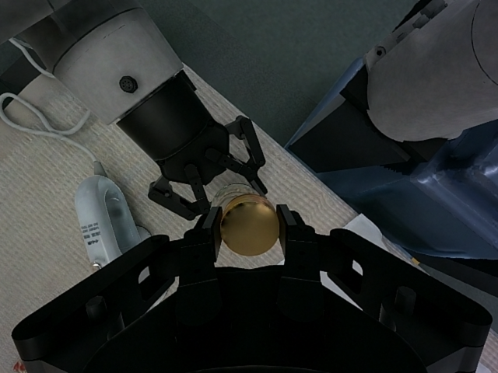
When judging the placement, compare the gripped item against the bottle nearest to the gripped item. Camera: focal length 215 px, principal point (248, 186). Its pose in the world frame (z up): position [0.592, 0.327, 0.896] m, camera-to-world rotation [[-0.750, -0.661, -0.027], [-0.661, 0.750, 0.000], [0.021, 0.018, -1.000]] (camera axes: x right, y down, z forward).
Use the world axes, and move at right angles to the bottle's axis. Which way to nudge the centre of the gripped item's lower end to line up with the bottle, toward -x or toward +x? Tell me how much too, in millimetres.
+x, 8.3 mm

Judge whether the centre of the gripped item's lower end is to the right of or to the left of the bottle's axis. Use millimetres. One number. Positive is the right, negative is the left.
10.8

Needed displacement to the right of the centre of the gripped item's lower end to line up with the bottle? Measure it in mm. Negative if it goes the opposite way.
-10.8

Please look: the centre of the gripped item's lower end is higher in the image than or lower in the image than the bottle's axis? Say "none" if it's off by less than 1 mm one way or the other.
none

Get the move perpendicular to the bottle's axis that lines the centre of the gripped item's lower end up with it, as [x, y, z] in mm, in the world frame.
[8.3, 7.0, 0.0]

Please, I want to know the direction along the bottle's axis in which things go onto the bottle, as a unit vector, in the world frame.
[0.00, 0.00, -1.00]

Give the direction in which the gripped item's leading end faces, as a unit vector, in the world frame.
[0.14, -0.20, -0.97]

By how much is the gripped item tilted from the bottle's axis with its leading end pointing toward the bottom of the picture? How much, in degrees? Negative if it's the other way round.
-14

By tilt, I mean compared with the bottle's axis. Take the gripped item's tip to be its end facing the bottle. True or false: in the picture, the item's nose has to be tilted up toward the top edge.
False

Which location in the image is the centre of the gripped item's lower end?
(249, 219)

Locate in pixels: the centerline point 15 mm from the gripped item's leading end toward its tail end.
(249, 228)

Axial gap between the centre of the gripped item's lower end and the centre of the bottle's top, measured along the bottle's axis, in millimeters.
Hard to tell from nearly end-on: about 2 to 21 mm. A side view would help.

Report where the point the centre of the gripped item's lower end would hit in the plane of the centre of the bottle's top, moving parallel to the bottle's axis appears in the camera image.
(249, 216)

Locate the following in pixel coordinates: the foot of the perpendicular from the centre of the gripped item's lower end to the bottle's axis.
(235, 219)
